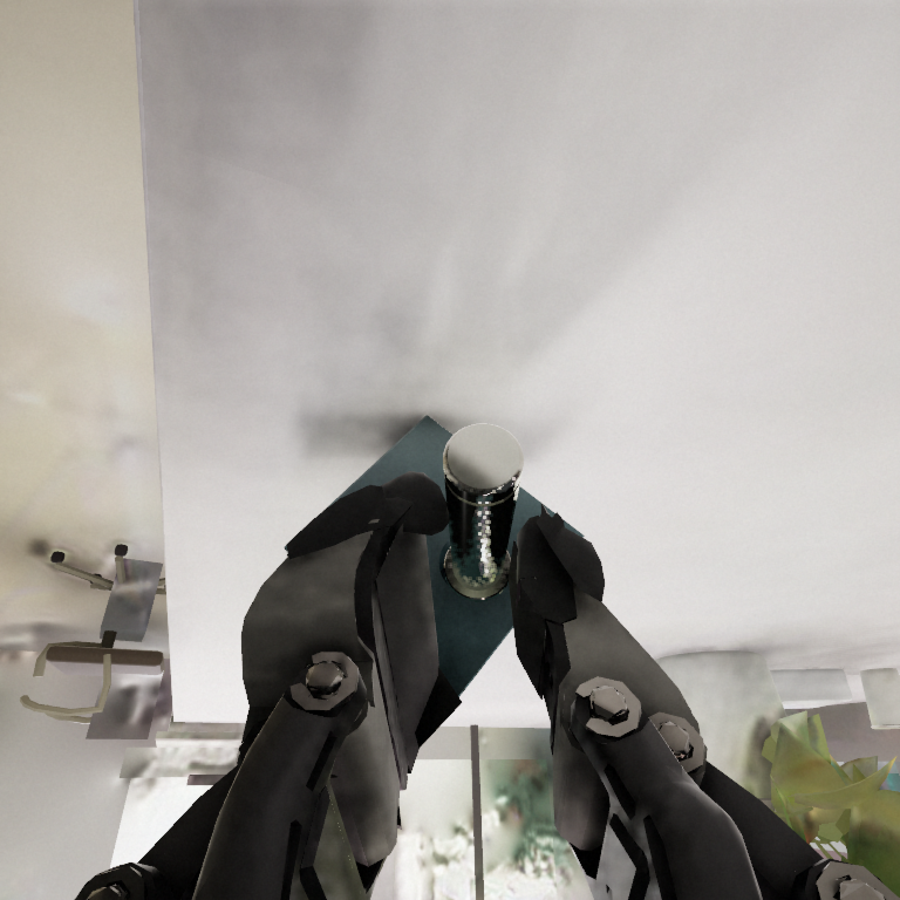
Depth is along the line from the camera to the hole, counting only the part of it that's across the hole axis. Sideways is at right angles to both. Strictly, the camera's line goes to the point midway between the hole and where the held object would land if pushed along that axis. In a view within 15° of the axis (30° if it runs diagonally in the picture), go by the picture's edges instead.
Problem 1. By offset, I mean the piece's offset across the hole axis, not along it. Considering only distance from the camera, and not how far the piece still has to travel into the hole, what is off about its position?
It is too close to the camera
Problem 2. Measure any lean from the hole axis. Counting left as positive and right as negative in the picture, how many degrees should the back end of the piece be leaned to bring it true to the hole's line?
-4.8°
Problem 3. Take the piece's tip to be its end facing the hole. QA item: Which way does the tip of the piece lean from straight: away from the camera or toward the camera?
The tip leans 3.2° away from the camera.
